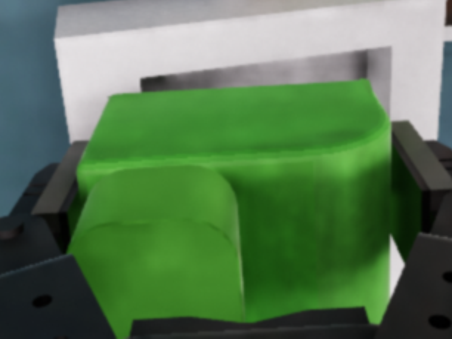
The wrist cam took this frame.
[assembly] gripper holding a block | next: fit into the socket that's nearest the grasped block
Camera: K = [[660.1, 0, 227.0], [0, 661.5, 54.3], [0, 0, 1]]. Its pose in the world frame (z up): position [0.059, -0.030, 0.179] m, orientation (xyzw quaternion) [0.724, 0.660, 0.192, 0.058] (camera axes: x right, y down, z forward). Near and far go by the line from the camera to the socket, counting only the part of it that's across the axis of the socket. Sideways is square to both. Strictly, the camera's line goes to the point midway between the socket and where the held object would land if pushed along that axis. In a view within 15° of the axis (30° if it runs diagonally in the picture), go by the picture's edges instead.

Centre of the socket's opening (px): [274, 175]
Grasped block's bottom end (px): [245, 201]
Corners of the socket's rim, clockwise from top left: [139, 78], [392, 45], [384, 255], [163, 295]
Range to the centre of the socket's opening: 18.1 cm
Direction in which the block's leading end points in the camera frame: [0.00, -0.30, 0.96]
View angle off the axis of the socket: 34.1°
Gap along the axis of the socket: 9 mm
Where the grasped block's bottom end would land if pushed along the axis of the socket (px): [237, 183]
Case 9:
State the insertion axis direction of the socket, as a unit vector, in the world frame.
[0.00, 0.00, -1.00]
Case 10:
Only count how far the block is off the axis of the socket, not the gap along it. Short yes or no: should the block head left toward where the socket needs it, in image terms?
No
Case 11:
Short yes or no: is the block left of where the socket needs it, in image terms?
Yes
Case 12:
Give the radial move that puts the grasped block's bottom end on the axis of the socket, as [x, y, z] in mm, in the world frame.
[-0.7, 10.2, 0.0]
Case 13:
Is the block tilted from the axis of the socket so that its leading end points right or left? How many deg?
9.3° right
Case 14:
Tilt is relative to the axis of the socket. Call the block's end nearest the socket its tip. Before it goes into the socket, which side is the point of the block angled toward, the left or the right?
It's angled toward the right.
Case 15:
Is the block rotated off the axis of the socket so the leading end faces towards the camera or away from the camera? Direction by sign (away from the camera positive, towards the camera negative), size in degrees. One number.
7.2
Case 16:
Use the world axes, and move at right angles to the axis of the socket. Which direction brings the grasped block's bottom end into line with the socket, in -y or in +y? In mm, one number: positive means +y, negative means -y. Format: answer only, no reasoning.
10
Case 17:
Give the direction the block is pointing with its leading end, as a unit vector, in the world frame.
[0.06, 0.19, -0.98]
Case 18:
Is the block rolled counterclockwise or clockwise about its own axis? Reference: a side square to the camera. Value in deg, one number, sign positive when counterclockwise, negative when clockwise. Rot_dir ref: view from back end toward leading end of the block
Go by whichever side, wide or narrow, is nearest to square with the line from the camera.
0.4
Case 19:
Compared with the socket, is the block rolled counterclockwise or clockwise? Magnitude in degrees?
0.4° counterclockwise
